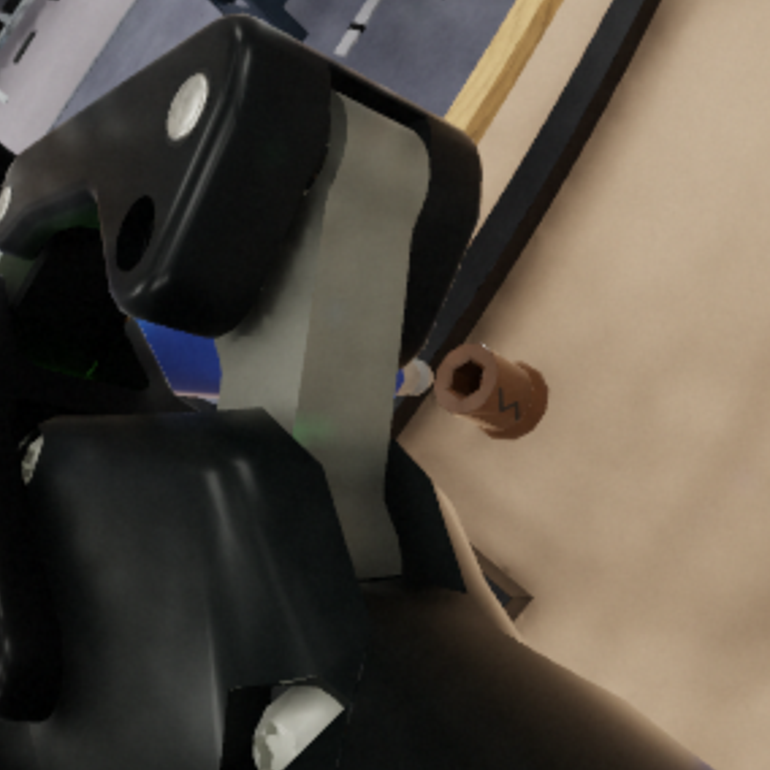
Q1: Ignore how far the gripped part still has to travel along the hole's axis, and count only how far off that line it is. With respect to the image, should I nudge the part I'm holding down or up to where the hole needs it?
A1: up

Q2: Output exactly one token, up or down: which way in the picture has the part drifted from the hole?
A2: down

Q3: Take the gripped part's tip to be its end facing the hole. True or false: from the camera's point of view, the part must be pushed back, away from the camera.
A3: True

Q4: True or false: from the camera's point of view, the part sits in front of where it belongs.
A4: True

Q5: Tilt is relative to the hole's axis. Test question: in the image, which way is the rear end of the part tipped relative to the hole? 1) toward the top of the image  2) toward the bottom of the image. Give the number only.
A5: 2

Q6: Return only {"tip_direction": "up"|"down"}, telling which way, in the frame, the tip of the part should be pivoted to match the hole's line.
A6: {"tip_direction": "down"}

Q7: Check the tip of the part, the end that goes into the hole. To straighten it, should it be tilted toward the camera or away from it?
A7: Toward the camera

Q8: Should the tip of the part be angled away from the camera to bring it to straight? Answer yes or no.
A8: no
